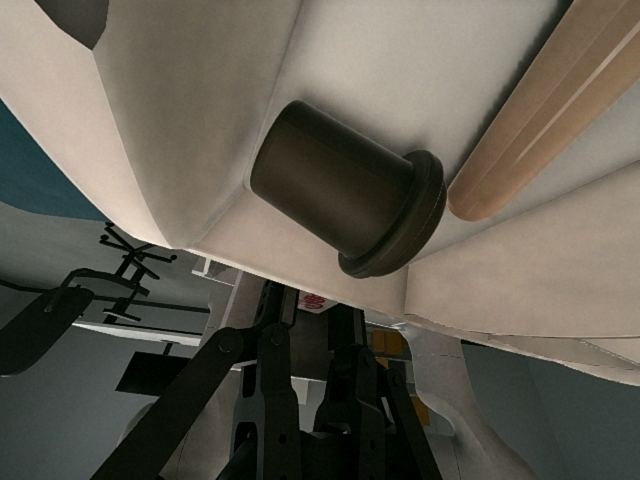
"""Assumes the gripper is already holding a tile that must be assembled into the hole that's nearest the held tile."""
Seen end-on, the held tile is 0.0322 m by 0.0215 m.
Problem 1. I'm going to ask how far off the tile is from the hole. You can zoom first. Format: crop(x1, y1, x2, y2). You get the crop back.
crop(250, 250, 350, 350)
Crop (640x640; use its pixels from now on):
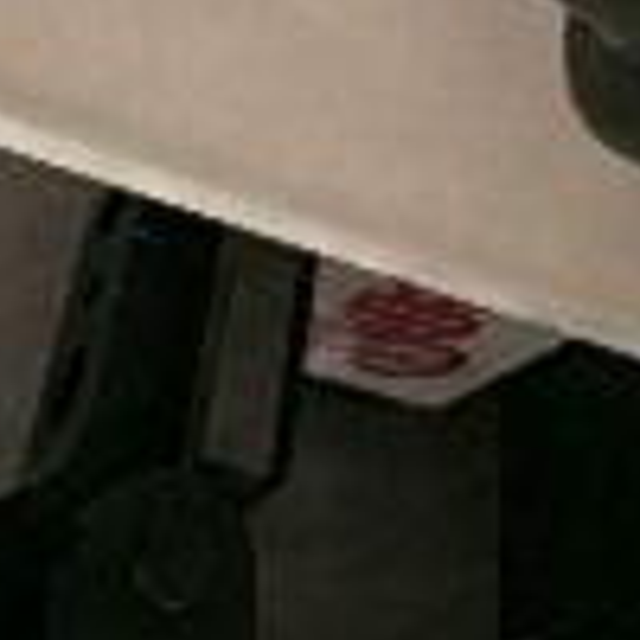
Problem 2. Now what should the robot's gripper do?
Tilt the tile's rear end 5° left and 5° down in the image, pivoting on its leading end. Shift the tile 1.3 mm up in the image. Then guide it straight in.
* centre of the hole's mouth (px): (316, 272)
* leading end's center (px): (315, 277)
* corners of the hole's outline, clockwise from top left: (187, 123), (468, 211), (446, 423), (136, 344)
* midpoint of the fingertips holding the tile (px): (429, 229)
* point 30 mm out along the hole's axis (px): (446, 184)
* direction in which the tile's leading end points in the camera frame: [-0.54, 0.51, 0.67]
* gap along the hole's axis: 2.2 mm
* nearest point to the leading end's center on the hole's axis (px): (324, 267)
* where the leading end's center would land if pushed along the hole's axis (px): (307, 283)
